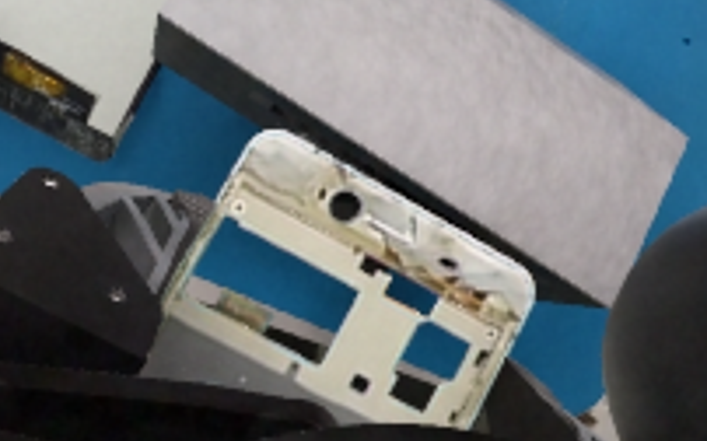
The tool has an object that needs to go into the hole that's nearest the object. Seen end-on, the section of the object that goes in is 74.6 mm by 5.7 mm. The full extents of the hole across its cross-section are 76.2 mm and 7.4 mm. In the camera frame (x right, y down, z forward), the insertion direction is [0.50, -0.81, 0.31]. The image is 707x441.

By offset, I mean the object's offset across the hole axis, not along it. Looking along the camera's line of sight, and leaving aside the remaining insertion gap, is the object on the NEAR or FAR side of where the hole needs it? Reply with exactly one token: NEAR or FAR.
NEAR

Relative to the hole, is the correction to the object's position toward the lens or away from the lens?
Away from the lens

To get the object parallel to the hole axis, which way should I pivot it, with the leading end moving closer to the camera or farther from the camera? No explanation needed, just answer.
Farther

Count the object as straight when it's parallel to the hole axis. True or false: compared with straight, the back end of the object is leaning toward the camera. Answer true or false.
false

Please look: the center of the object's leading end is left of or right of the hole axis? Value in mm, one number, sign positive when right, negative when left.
1.9

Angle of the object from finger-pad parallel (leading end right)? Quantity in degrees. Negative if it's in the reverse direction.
0

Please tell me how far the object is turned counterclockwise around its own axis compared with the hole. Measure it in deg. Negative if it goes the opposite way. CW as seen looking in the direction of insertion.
1

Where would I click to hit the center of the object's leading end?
(405, 199)

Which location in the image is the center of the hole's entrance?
(401, 190)

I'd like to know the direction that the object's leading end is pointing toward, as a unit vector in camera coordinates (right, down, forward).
[0.49, -0.86, 0.16]

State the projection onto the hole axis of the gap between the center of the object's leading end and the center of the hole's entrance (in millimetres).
4.8

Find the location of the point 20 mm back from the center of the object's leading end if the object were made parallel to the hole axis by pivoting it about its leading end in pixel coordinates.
(362, 277)

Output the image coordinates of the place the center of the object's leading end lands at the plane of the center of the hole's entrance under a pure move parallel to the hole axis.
(415, 181)
